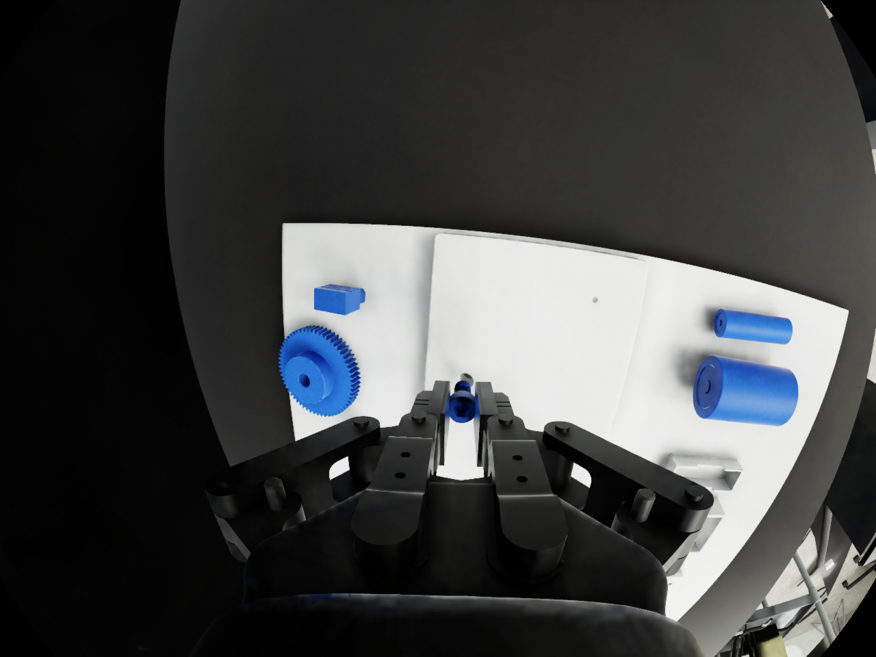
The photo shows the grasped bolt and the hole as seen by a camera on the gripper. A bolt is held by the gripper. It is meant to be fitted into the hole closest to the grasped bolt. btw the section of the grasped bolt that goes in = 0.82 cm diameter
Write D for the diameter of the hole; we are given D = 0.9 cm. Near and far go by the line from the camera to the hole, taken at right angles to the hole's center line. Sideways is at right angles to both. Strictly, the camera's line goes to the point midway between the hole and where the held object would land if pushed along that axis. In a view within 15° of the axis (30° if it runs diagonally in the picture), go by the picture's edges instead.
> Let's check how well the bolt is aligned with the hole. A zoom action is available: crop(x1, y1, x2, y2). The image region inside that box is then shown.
crop(400, 340, 500, 440)
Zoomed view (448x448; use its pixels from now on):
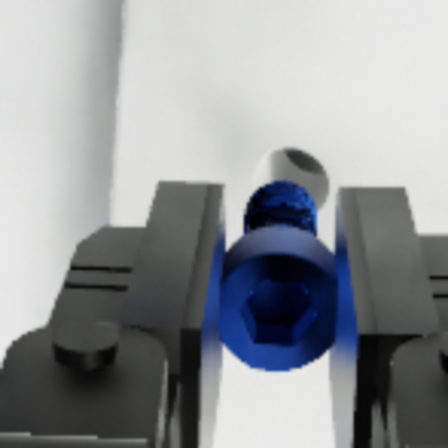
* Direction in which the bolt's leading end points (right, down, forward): [0.08, -0.18, 0.98]
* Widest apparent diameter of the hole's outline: 75 px
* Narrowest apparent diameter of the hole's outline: 67 px
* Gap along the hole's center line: 8.5 mm
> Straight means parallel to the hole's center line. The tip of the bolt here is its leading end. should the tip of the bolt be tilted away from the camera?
no
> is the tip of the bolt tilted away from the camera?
yes
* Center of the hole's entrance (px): x=291, y=184
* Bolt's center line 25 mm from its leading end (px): x=278, y=301
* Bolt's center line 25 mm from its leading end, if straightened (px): x=221, y=315
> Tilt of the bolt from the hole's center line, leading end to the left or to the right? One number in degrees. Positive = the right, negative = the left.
-9
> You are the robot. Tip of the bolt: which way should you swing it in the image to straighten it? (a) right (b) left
a
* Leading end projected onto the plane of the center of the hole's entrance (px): x=297, y=184
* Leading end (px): x=280, y=214
